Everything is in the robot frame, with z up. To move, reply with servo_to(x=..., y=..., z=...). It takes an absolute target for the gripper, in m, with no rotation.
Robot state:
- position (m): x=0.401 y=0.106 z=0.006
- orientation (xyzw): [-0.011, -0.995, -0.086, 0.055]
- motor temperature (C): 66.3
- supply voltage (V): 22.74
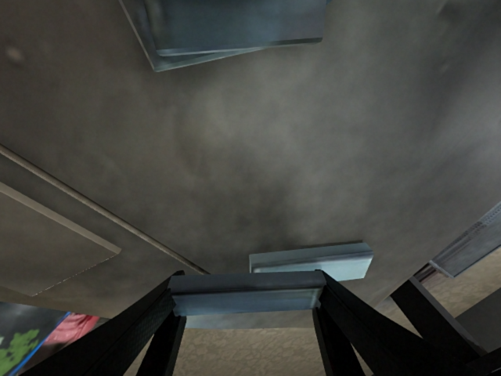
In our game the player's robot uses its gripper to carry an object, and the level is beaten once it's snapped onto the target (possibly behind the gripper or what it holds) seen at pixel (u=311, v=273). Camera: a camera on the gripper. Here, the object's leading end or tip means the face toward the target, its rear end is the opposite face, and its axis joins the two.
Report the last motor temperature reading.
66.3 C
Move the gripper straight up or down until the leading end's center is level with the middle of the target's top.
servo_to(x=0.401, y=0.106, z=0.002)
